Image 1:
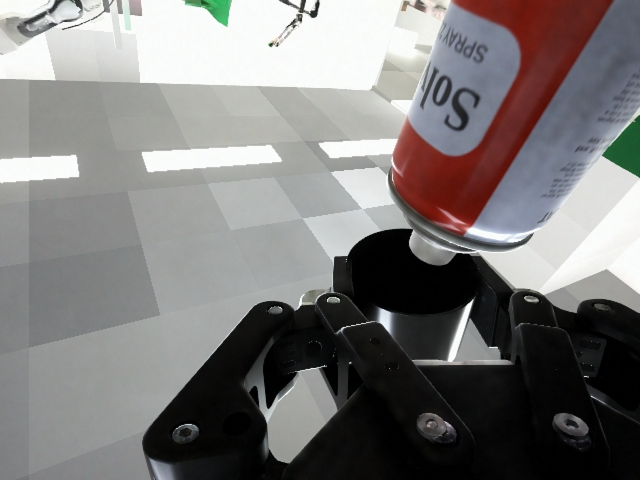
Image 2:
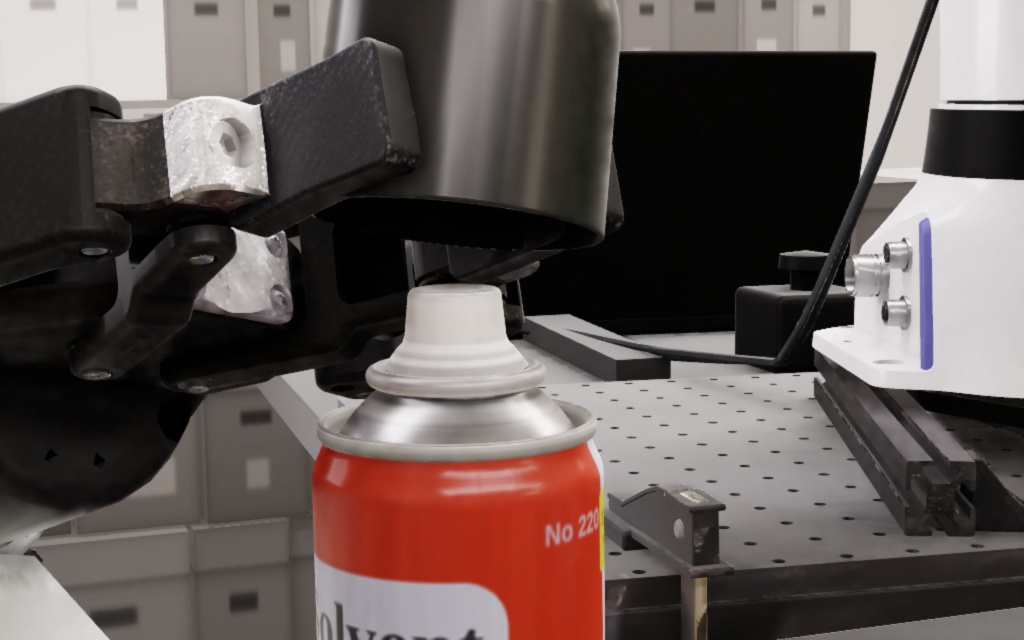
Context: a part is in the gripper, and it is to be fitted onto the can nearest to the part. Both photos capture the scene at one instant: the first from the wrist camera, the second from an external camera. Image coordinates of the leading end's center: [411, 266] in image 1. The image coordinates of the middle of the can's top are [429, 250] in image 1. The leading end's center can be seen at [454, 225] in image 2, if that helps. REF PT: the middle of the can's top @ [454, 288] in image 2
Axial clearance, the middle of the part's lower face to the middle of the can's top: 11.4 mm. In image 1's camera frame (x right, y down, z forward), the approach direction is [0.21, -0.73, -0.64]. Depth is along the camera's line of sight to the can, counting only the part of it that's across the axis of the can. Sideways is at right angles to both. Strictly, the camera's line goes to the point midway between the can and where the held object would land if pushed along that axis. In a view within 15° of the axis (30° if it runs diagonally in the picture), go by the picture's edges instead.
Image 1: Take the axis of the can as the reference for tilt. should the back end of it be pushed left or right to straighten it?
left

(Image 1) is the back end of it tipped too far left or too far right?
right

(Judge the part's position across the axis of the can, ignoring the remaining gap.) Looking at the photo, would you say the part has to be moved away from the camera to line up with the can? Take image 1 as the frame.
No

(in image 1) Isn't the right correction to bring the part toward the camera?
Yes

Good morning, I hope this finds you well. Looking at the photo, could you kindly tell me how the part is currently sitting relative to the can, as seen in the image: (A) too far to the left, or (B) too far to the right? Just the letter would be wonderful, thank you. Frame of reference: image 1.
A

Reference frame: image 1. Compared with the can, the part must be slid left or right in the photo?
Right
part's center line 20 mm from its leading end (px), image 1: [406, 300]
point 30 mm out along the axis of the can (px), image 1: [401, 300]
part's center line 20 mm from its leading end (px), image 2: [465, 113]
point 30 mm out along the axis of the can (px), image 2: [451, 118]
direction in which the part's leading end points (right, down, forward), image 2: [-0.10, 0.99, -0.10]
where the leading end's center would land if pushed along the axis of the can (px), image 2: [455, 290]
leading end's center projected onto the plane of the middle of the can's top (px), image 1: [422, 245]
